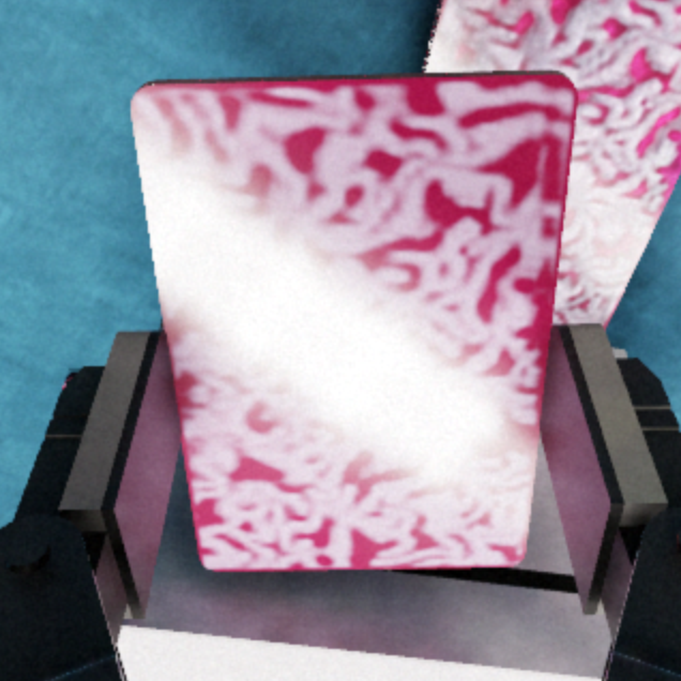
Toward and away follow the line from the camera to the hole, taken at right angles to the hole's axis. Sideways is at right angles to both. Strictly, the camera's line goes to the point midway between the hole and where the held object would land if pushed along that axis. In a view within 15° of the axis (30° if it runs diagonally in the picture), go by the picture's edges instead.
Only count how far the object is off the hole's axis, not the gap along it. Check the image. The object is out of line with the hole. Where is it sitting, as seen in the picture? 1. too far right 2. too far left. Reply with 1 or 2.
2
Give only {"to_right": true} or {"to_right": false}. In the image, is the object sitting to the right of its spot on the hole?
{"to_right": false}
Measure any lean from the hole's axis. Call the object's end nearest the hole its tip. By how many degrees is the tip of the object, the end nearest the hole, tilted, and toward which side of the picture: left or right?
13.6° to the right
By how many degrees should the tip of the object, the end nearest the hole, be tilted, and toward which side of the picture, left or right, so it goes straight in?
13.6° to the left
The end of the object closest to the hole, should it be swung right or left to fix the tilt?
It should be swung left.
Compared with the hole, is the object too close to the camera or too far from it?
Too close
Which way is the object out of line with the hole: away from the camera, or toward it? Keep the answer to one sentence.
It is out of line toward the camera.
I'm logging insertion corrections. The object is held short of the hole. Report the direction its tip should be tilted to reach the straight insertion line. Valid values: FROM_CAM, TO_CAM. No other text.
FROM_CAM
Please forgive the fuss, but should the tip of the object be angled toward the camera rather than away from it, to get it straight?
No
